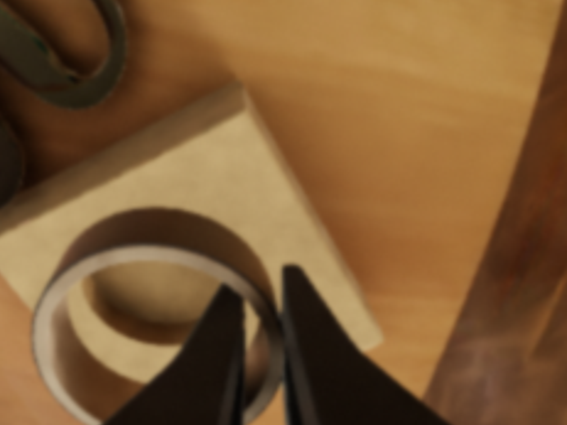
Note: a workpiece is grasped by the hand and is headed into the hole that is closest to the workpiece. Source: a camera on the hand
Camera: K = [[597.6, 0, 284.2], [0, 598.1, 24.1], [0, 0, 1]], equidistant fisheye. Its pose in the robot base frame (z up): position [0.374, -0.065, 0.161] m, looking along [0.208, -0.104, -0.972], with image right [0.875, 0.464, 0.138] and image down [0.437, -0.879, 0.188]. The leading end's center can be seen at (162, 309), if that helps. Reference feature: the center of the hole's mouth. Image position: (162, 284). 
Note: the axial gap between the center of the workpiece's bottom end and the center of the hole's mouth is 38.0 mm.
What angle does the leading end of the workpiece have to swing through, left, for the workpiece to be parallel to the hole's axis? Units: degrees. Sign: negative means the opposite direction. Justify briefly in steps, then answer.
Leading end at (162, 309)
10 mm back along its center line: (159, 335)
If it were straight, that would be at (161, 341)
The difference has a component of 1.7 px left
At about 5.46 px/mm, that's 1.7 / 5.46 = 0.3 mm
Its tail end leans asin(0.3 / 10) = 2° that way, so its leading end points right
Answer: +2

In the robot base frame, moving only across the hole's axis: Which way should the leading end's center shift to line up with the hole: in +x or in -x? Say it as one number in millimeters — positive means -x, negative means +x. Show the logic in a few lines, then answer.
Move right ≈ -0.4 mm, along [0.94, 0.34, 0.00]
Move away from the camera ≈ 21.1 mm, along [0.34, -0.94, 0.00]
x: -0.4 × 0.94 + 21.1 × 0.34 = 6.8 mm
Answer: -6.8

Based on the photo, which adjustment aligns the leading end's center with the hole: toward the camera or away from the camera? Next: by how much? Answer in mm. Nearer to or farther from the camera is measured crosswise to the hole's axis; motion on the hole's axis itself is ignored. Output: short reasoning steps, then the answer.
Leading end at (162, 309), hole at (162, 284)
Gap along the axis ≈ 38.0 mm
Pushed straight in, it lands at (169, 218)
Its miss has a component of 66.6 px toward the camera
Scale that way ≈ 3.15 px/mm
Offset = 66.6 / 3.15 = 21.1 mm
Answer: Away, 21.1 mm

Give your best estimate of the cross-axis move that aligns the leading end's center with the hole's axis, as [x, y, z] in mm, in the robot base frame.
[6.8, -20.0, 0.0]

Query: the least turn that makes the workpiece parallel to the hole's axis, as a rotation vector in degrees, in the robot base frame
[7, 5, 0]

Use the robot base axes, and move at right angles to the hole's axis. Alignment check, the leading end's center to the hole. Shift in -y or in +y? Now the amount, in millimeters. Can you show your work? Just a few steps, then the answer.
Move right ≈ -0.4 mm, along [0.94, 0.34, 0.00]
Move away from the camera ≈ 21.1 mm, along [0.34, -0.94, 0.00]
y: -0.4 × 0.34 + 21.1 × -0.94 = -20.0 mm
Answer: -y, 20.0 mm

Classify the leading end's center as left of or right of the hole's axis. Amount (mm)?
Right, 0.4 mm

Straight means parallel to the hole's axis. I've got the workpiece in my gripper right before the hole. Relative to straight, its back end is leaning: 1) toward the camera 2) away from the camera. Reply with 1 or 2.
1
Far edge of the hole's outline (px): (159, 345)
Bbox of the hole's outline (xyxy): [80, 212, 246, 345]
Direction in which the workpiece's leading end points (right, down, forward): [-0.13, -0.04, 0.99]
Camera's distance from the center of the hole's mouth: 16.6 cm
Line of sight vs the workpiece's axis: 30°
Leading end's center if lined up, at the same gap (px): (157, 382)
